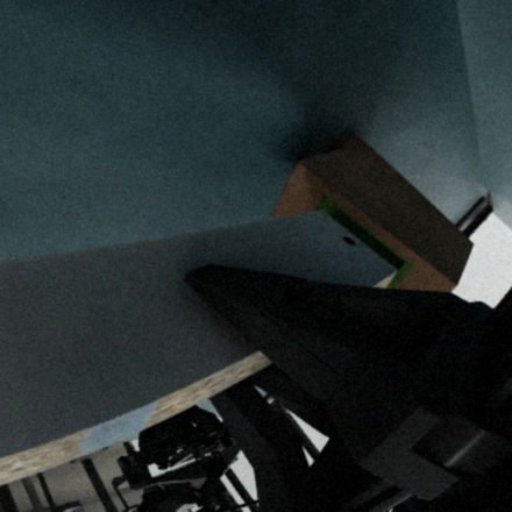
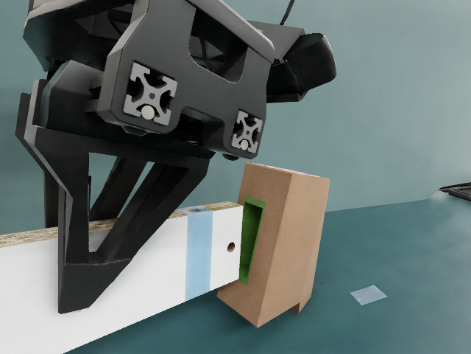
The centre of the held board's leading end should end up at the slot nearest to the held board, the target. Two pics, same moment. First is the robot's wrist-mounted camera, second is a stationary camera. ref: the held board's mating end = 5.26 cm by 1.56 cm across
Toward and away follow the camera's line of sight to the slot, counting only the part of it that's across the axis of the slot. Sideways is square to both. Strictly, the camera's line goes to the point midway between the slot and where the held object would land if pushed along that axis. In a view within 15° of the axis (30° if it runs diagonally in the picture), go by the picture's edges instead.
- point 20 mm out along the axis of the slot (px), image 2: x=227, y=242
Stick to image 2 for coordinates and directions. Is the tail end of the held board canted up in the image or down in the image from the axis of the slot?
down
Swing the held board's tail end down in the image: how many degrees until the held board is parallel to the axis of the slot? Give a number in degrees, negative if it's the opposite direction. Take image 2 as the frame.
-4.9
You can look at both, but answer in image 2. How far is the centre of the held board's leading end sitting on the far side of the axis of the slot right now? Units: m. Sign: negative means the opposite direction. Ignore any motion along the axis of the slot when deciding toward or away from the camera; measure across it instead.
0.0005
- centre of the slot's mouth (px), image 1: x=358, y=242
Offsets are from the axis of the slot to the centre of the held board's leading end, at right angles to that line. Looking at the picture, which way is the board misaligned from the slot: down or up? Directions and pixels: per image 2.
Up
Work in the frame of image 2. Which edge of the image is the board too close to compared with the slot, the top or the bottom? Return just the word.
top
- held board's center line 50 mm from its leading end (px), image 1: x=293, y=272
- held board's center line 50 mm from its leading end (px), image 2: x=169, y=257
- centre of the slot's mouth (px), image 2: x=246, y=239
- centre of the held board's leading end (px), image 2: x=233, y=239
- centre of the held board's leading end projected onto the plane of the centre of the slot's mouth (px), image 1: x=361, y=242
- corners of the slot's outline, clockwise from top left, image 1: x=328, y=201, x=405, y=262, x=388, y=283, x=315, y=223
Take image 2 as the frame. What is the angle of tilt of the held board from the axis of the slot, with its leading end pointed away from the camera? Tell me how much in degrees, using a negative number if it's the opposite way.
-8.2
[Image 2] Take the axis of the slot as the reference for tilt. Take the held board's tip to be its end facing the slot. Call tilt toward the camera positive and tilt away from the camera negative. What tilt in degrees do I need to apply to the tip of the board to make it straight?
-8.2°
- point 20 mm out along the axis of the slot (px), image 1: x=343, y=255
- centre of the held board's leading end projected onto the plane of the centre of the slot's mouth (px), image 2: x=245, y=237
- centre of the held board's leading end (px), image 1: x=351, y=250
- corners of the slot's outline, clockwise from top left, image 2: x=245, y=201, x=262, y=208, x=246, y=279, x=230, y=268
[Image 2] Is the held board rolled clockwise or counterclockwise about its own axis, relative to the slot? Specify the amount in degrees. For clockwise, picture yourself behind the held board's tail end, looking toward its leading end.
counterclockwise, 4.3°
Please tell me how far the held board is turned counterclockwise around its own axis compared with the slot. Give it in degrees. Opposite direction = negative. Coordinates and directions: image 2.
4.3
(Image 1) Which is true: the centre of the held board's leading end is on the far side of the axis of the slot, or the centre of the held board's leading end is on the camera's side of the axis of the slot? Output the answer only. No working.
camera's side
